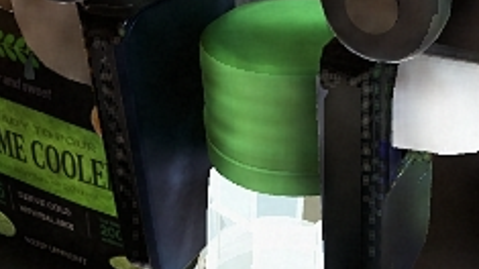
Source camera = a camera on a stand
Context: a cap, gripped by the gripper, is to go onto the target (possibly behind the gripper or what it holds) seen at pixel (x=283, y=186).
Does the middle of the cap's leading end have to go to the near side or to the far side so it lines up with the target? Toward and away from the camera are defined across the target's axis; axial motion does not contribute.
Near side
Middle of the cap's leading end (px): [303, 143]
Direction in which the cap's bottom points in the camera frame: [-0.03, 0.88, 0.48]
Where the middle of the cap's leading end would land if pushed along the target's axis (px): [301, 165]
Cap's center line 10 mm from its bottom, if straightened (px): [308, 80]
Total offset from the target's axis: 5.7 mm
